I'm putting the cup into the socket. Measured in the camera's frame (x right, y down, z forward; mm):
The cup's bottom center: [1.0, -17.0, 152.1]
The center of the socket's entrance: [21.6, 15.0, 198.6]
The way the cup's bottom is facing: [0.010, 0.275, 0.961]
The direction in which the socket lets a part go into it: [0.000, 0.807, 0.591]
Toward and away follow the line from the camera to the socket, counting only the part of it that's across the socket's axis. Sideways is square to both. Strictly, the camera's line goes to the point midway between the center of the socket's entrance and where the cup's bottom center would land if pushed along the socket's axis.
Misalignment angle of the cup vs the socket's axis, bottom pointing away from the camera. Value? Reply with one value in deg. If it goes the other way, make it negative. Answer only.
38

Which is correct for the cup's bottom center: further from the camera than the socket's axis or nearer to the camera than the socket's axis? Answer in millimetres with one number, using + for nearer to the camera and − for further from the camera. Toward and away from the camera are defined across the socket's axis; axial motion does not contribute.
20.2

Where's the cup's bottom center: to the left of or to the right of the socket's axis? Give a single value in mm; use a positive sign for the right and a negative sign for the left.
-19.1

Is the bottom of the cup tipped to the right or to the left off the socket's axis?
Left
